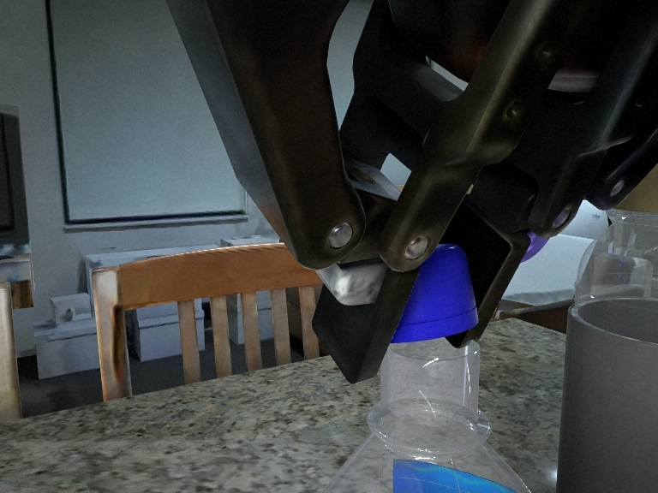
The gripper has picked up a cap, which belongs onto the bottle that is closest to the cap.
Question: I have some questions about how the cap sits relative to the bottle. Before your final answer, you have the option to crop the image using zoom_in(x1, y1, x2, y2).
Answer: zoom_in(320, 230, 530, 440)
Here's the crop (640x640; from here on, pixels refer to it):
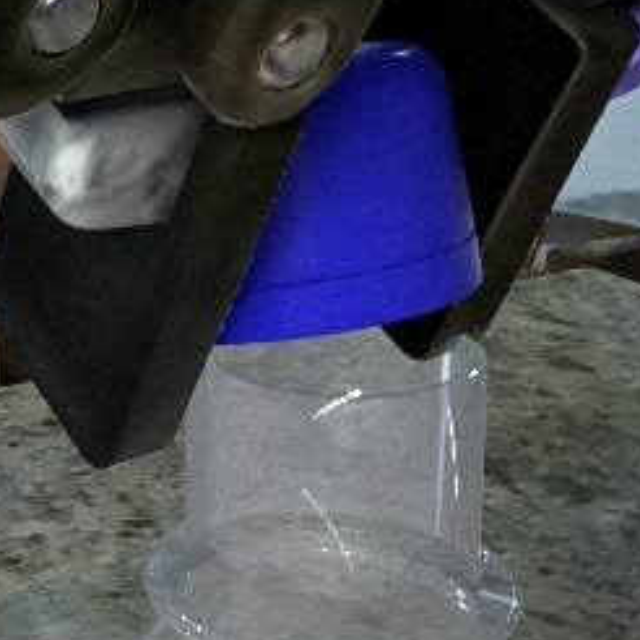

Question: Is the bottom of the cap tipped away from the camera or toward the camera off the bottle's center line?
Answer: toward

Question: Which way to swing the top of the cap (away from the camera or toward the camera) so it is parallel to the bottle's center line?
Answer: toward

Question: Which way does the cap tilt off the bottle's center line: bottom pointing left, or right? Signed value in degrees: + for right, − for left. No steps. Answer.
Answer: 10

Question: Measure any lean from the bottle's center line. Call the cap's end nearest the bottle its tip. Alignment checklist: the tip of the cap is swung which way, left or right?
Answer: right

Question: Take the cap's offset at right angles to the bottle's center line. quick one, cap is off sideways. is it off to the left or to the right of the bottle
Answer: to the left

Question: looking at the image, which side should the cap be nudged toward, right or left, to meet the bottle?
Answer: right

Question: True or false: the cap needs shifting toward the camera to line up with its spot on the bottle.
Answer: False

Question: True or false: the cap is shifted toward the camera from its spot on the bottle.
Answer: True
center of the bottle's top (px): x=334, y=348
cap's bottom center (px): x=298, y=300
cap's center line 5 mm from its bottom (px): x=289, y=241
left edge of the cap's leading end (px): x=121, y=322
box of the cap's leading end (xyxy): [120, 261, 482, 347]
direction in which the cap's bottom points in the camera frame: [0.16, 0.99, 0.02]
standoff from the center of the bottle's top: 5 mm
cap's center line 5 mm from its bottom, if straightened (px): x=299, y=242
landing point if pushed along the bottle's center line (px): x=297, y=363
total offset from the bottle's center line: 5 mm
